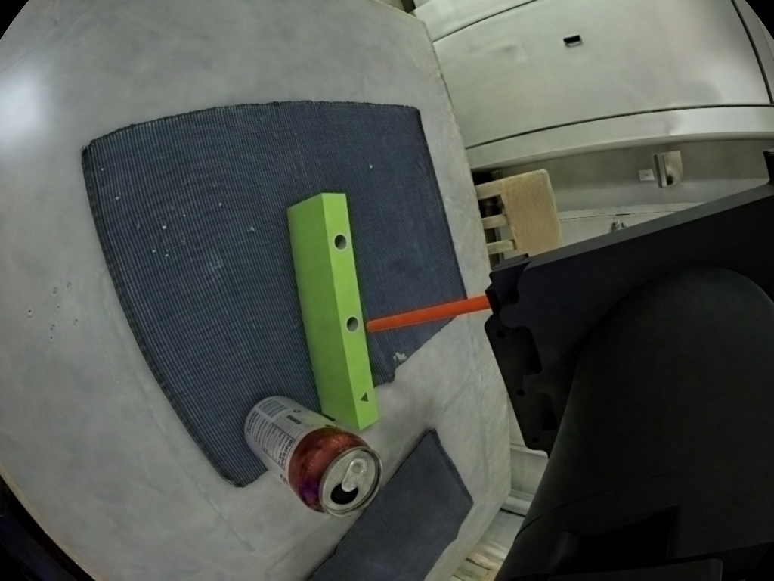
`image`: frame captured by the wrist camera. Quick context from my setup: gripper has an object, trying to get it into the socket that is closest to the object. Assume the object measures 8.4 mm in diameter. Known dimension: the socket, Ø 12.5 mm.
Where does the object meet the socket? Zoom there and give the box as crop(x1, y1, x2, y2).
crop(320, 270, 420, 370)
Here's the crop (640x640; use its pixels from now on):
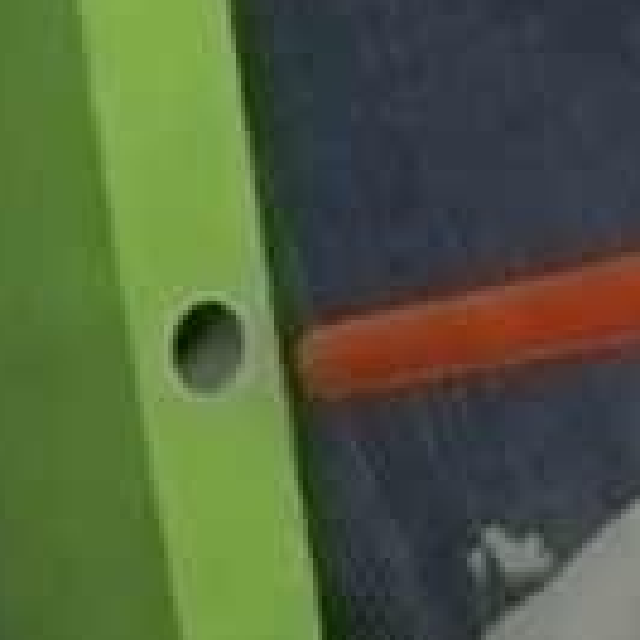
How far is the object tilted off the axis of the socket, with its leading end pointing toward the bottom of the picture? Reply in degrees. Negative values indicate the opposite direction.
11.5
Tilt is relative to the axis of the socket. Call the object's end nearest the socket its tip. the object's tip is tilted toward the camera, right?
no
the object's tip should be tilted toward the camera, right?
yes
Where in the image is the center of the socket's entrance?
[209, 348]
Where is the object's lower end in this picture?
[321, 362]
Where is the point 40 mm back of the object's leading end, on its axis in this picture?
[550, 315]
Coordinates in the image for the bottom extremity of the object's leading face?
[322, 395]
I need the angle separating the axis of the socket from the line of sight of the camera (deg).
40.0 deg
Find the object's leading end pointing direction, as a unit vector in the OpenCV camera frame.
[-0.68, 0.21, 0.71]
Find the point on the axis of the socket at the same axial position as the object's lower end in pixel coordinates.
[310, 360]
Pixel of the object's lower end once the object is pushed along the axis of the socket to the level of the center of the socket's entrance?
[219, 350]
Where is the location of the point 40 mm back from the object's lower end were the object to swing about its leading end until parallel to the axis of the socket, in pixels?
[564, 389]
